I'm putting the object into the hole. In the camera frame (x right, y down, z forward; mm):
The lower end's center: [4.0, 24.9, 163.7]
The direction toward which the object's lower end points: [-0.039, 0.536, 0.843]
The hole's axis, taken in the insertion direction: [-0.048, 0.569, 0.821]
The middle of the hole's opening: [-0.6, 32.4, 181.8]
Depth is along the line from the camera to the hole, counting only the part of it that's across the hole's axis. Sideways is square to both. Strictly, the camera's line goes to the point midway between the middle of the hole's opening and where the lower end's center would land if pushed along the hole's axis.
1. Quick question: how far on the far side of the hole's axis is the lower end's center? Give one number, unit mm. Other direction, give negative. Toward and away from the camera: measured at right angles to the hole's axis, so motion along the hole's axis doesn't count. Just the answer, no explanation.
-3.6

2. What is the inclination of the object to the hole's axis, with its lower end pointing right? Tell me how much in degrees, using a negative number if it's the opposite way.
0

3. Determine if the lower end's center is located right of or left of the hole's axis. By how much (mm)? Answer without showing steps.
4.2 mm right

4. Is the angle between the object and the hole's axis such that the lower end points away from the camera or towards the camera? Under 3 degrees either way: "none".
none
